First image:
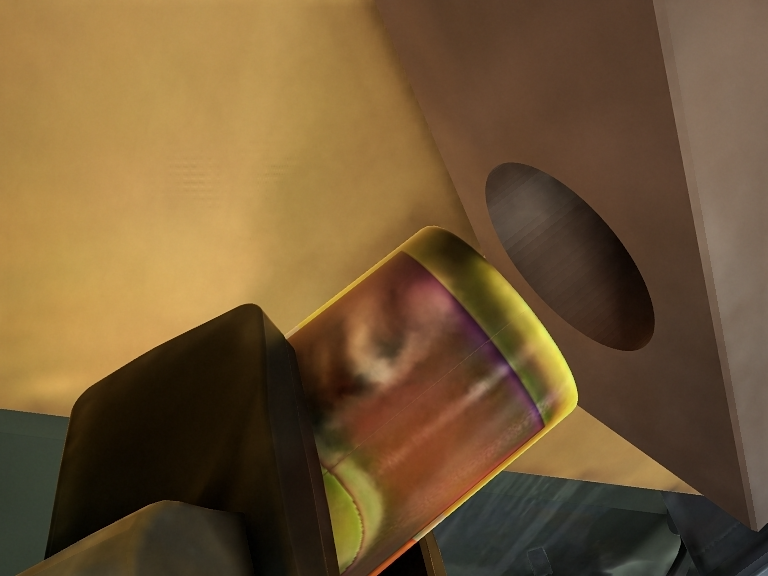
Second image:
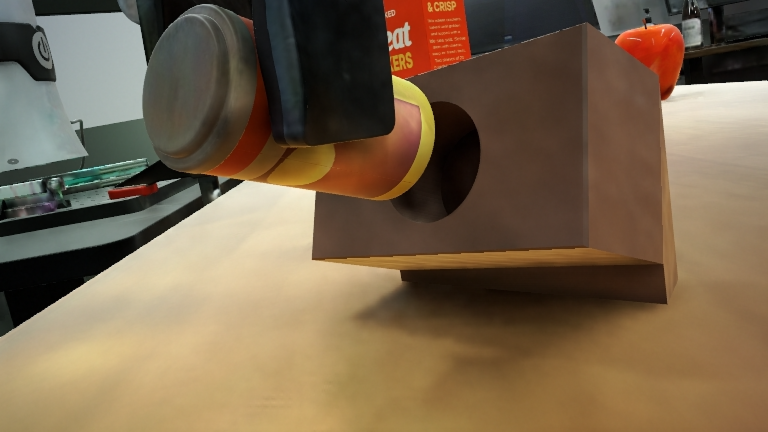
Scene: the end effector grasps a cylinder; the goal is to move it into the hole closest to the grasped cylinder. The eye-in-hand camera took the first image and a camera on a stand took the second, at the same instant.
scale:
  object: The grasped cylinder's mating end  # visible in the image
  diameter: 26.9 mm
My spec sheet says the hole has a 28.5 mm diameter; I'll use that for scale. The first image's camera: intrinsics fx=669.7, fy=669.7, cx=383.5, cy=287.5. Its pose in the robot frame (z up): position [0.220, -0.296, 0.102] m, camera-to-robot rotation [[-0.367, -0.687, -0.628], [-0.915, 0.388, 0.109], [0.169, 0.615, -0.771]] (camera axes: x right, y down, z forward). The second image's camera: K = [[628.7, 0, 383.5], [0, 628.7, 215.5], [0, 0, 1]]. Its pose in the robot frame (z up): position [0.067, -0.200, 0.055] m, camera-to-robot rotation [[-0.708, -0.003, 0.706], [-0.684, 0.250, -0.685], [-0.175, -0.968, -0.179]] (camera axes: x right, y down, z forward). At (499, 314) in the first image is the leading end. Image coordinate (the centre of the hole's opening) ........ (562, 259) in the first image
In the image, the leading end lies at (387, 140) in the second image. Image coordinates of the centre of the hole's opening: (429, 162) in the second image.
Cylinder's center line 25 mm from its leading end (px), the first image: (329, 451)
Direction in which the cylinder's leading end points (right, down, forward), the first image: [0.78, -0.61, 0.11]
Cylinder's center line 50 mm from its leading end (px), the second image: (181, 85)
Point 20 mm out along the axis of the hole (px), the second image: (366, 142)
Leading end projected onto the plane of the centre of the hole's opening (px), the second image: (423, 151)
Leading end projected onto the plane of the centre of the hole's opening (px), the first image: (573, 255)

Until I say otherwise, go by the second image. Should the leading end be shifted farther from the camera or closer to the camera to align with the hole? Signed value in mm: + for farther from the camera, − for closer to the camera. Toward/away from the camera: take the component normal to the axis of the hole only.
-3

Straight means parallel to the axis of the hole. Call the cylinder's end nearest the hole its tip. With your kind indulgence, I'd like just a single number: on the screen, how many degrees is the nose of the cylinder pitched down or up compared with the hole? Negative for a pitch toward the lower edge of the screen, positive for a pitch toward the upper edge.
+2.0°

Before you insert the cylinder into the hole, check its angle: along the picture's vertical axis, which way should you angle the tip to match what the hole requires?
Down

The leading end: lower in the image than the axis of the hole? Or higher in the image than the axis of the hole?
Higher

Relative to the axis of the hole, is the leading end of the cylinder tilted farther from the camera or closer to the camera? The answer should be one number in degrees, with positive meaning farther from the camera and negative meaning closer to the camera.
4.3

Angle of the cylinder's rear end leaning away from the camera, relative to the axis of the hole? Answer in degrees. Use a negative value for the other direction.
-4.3
